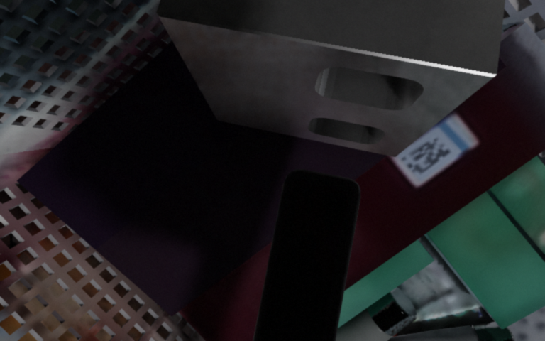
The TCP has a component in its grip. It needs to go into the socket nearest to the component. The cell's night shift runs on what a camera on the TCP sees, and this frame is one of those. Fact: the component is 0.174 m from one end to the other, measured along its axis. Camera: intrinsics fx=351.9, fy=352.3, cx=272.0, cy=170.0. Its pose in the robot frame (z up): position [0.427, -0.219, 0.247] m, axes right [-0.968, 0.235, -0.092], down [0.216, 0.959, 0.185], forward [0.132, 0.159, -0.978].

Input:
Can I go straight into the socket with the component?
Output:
Not yet. Move the component 4.0 mm to the right and 4.2 mm away from the viewer. Then guide it straight in.
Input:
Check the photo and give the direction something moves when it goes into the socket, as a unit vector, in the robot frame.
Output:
[-0.40, -0.83, -0.38]
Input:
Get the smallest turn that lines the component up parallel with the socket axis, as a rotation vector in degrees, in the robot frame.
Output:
[0, 0, -1]
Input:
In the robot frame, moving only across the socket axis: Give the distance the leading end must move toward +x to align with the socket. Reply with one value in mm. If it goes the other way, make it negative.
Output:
-3.4
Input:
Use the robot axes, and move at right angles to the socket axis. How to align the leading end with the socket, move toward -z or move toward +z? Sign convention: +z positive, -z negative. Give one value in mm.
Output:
-3.4
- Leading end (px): x=323, y=175
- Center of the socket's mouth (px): x=344, y=131
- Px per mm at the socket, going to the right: 3.1
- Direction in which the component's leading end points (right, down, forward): [0.21, -0.96, 0.19]
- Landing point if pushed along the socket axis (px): x=333, y=125
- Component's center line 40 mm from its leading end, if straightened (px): x=296, y=306
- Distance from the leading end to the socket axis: 5.8 mm
